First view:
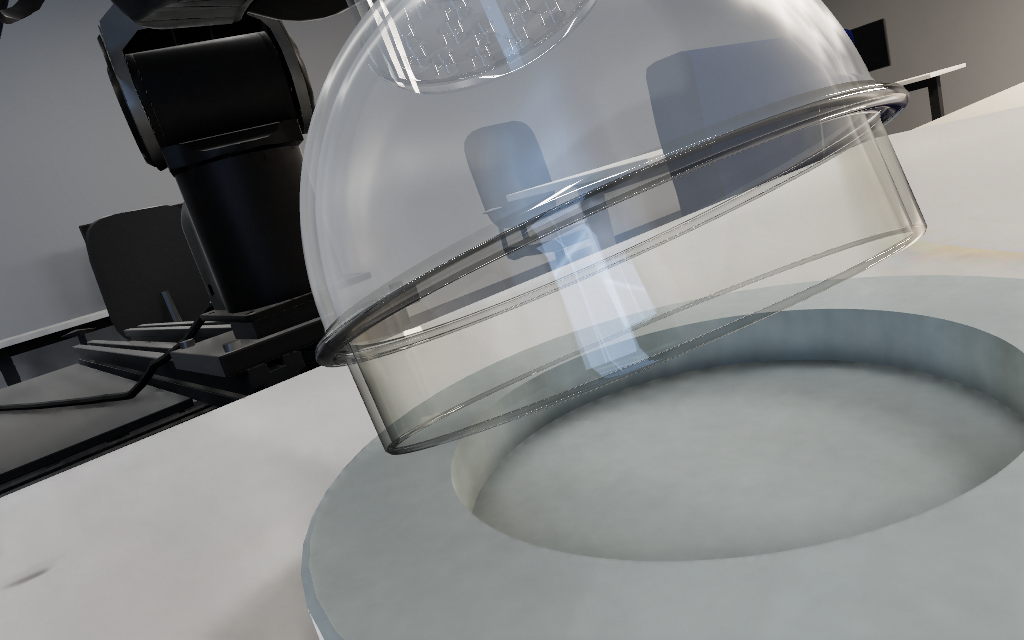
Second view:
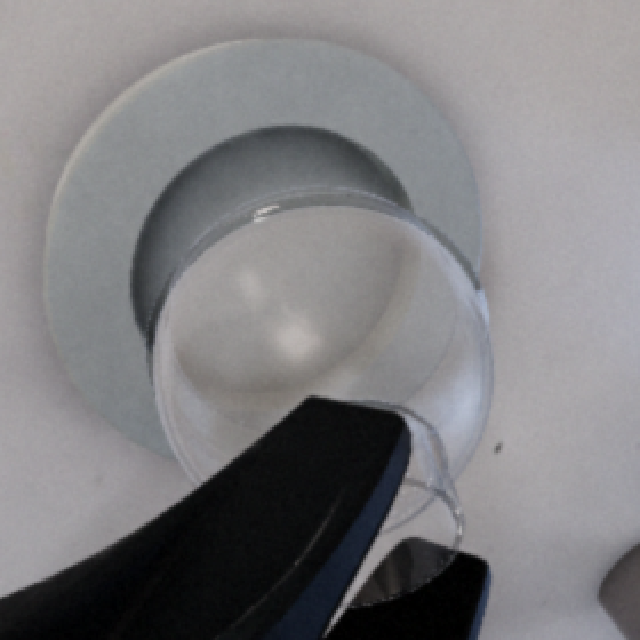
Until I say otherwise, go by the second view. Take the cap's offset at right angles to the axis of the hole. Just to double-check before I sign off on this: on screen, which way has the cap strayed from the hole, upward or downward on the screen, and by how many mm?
Downward, 10 mm

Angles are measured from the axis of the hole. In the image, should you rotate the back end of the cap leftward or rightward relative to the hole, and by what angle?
Rightward, 14°

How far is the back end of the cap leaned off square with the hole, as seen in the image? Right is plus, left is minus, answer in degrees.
-14°

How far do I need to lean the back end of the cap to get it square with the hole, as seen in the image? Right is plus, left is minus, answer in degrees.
14°

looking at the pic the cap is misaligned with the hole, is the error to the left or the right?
to the right

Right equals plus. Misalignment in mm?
4 mm

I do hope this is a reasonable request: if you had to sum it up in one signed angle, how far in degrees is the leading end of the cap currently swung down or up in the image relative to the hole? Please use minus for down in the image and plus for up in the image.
+8°
